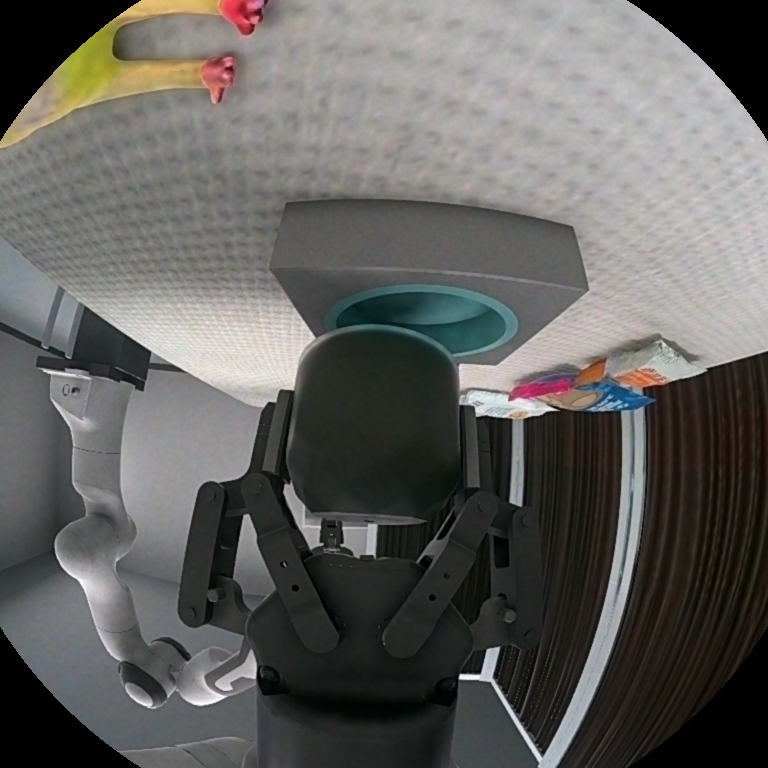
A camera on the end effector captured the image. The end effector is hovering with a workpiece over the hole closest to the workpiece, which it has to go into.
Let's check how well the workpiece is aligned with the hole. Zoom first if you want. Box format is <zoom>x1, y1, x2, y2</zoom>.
<zoom>210, 180, 610, 580</zoom>
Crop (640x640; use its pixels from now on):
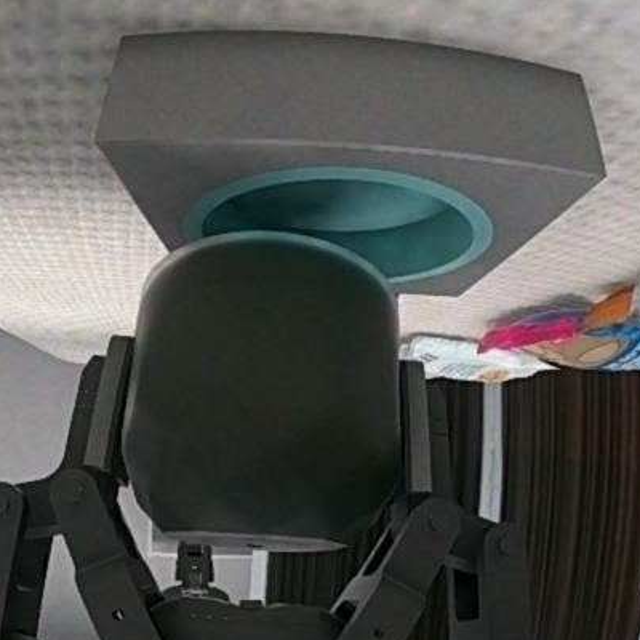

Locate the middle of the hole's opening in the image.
(337, 242)

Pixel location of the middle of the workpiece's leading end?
(268, 315)

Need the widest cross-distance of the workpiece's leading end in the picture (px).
257

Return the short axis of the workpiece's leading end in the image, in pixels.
139

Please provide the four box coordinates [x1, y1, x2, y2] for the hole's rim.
[202, 179, 473, 280]

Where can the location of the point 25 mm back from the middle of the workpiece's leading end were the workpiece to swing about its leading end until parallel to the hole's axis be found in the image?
(264, 400)

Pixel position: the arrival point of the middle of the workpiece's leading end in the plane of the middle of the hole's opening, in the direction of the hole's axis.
(272, 251)

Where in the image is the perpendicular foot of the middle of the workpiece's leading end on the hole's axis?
(335, 311)

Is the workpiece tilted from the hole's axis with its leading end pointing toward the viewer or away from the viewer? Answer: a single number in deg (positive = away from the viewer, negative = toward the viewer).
19

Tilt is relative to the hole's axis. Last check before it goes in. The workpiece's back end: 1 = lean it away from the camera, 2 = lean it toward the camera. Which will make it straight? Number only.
1

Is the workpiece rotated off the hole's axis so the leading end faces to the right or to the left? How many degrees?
1° left

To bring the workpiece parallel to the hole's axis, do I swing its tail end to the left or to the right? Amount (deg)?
1° left

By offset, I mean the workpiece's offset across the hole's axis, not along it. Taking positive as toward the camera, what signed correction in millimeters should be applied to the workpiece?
+10.2 mm

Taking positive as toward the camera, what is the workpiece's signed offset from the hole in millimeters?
-10.2 mm
